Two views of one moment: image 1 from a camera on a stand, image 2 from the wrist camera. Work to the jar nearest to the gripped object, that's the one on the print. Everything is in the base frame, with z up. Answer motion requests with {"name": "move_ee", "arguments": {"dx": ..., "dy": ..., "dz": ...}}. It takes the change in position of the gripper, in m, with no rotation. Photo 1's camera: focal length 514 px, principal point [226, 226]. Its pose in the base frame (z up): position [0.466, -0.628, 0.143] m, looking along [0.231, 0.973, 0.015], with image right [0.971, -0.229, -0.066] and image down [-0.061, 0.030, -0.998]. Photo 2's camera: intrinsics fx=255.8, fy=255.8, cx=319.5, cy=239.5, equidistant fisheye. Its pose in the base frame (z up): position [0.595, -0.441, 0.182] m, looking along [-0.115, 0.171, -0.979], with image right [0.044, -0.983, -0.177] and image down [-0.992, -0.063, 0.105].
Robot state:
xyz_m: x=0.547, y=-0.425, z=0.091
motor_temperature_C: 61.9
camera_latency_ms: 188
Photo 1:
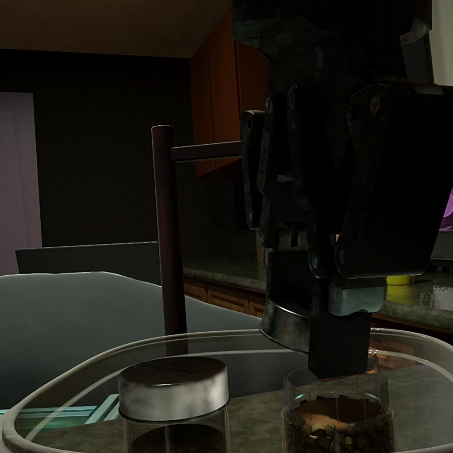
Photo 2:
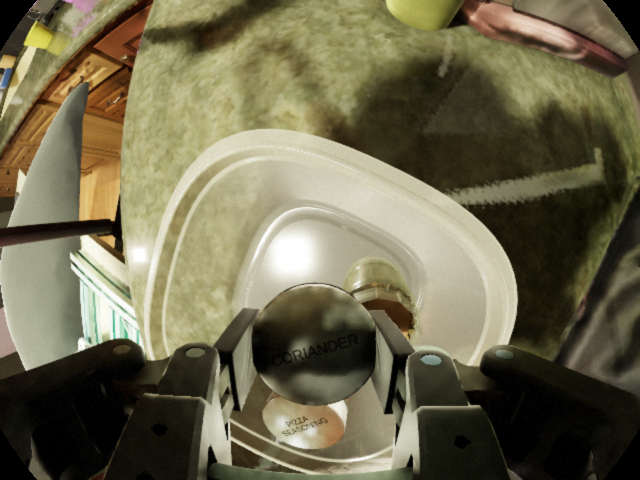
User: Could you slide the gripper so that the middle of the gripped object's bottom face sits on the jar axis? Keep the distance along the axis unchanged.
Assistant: {"name": "move_ee", "arguments": {"dx": -0.001, "dy": -0.024, "dz": 0.000}}
